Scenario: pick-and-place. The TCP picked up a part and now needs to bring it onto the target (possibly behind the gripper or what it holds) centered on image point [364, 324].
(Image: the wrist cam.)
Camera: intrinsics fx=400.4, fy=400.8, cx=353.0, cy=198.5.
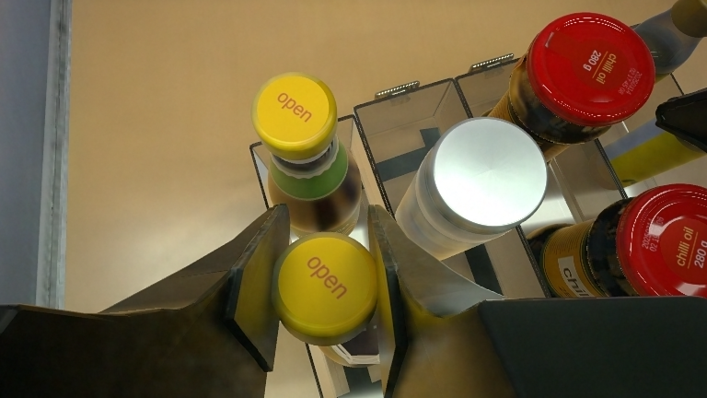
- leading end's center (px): [326, 293]
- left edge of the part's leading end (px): [275, 293]
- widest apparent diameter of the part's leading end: 104 px
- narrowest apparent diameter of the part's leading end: 99 px
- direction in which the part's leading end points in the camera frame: [-0.01, 0.55, 0.84]
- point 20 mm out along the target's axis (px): [367, 328]
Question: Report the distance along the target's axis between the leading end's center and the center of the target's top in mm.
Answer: Unclear from nearly end-on: roughly 4 to 19 mm. A look from the side would settle it.
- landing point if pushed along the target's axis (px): [328, 294]
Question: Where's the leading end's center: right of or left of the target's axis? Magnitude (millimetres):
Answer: 13 mm left
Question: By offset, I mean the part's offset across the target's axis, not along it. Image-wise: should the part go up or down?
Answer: Down
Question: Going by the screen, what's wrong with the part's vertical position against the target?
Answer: It's high
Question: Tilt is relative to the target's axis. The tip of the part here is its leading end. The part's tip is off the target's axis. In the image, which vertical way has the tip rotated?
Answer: Down
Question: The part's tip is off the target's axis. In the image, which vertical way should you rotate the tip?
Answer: Up
